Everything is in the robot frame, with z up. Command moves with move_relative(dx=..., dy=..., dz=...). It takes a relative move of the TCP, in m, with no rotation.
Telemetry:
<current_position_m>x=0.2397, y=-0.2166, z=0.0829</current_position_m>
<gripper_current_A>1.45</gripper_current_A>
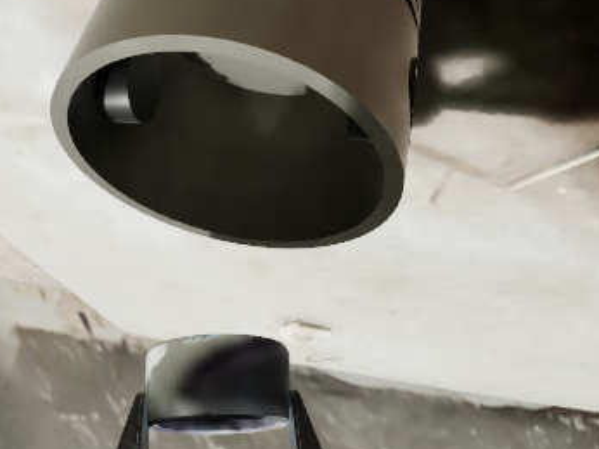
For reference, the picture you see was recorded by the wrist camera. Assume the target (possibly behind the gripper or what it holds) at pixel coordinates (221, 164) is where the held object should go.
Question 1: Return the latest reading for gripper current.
1.45 A
